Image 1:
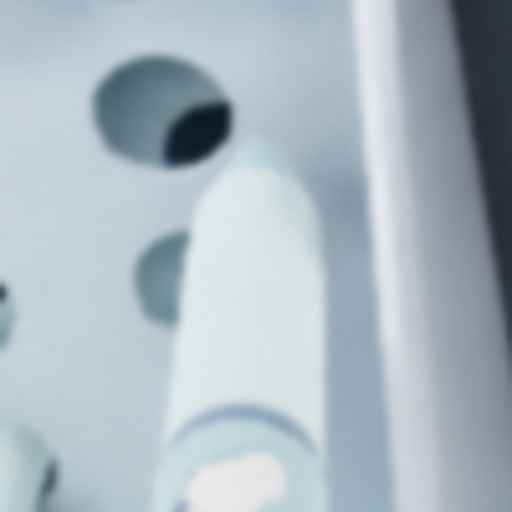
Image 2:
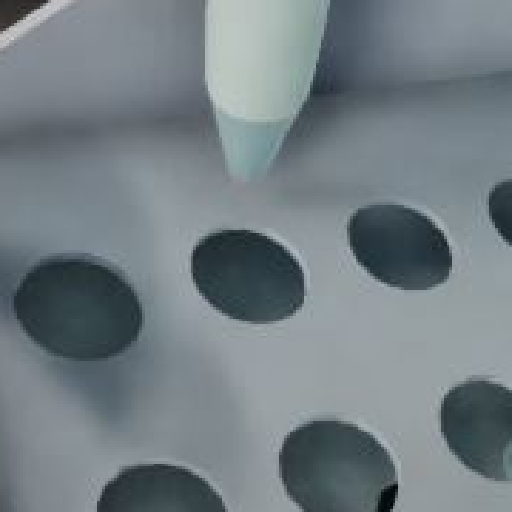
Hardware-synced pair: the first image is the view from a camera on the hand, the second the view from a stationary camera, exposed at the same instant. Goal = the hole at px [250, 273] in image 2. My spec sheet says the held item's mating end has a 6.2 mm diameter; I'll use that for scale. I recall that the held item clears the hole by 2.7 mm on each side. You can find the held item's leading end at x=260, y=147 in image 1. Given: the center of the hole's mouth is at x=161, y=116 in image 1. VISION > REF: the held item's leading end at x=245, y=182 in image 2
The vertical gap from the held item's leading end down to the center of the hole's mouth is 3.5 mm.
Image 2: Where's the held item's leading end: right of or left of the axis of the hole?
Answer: Left

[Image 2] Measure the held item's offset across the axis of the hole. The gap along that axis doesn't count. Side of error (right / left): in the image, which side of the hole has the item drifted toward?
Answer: Left

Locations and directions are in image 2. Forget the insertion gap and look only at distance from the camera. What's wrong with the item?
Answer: Too far from the camera.

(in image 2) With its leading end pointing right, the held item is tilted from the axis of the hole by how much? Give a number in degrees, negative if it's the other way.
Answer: 8.7

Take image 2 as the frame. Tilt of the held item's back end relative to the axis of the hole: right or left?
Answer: Left
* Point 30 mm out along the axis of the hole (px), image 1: x=122, y=339
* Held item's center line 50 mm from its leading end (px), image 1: x=243, y=473
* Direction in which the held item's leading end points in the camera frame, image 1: [0.04, -0.34, 0.94]
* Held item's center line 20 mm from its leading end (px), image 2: x=264, y=32
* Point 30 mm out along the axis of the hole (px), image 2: x=339, y=60
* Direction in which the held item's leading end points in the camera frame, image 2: [-0.18, 0.56, 0.81]
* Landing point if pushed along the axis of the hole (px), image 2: x=236, y=203
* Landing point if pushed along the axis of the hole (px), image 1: x=263, y=124
